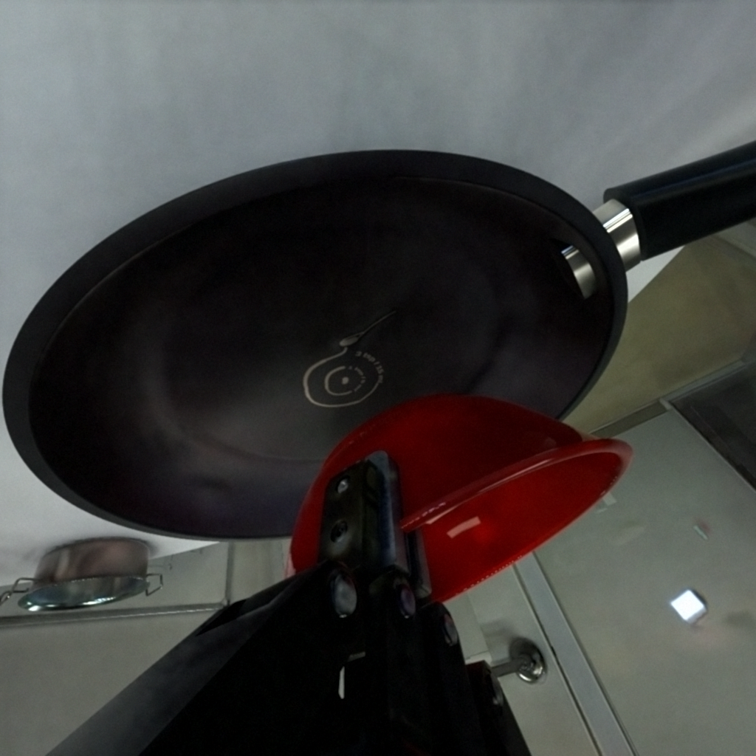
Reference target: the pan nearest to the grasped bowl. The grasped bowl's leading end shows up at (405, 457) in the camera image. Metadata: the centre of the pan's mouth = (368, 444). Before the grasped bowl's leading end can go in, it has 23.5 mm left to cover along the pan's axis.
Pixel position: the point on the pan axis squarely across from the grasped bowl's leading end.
(377, 480)
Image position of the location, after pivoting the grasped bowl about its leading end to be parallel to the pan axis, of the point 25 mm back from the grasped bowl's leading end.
(421, 503)
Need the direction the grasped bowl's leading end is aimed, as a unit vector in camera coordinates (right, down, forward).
[-0.38, -0.67, 0.64]
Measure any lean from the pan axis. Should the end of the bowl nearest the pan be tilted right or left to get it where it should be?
right
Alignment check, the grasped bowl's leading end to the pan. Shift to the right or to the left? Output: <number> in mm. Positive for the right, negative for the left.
-18.2
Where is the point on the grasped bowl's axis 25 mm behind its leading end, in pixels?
(427, 499)
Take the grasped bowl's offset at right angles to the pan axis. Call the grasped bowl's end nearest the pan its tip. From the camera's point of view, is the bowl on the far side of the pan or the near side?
The near side
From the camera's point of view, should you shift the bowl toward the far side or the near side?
The far side
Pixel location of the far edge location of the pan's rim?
(394, 513)
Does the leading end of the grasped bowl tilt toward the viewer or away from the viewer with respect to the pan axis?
Away
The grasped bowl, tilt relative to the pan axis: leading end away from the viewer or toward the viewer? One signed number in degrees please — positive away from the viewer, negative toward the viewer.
2.8
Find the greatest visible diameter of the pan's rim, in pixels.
596
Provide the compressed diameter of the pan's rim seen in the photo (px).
335
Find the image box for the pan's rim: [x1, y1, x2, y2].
[31, 181, 613, 538]
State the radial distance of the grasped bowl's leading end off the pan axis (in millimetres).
25.8
